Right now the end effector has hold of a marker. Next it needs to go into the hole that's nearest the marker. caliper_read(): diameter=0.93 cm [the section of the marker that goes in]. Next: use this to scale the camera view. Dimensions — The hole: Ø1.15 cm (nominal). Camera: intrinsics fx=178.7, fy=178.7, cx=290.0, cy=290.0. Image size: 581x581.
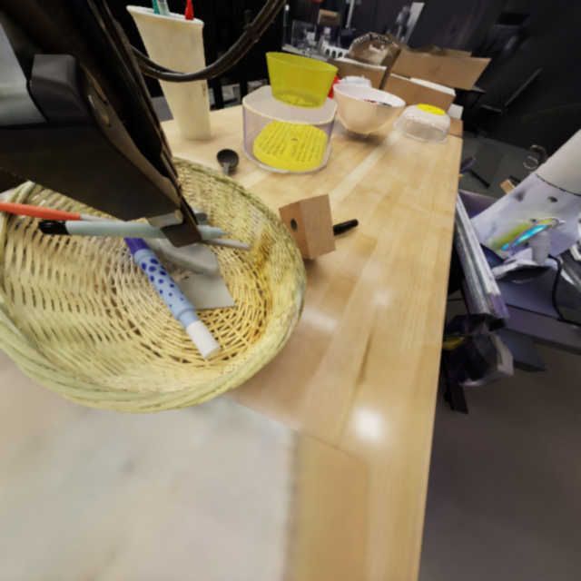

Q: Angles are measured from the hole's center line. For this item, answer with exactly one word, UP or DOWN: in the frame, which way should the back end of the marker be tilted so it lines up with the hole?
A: DOWN
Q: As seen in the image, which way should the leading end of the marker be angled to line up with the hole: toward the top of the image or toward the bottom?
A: top
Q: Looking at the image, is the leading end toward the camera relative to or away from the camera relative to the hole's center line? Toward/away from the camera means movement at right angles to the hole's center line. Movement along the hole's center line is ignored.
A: away
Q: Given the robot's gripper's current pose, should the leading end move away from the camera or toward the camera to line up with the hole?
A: toward
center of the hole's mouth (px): [293, 225]
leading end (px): [230, 233]
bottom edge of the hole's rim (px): [295, 231]
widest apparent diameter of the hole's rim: 12 px
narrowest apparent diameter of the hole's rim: 6 px
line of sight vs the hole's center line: 61 degrees
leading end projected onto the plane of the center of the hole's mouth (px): [289, 218]
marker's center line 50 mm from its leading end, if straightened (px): [167, 249]
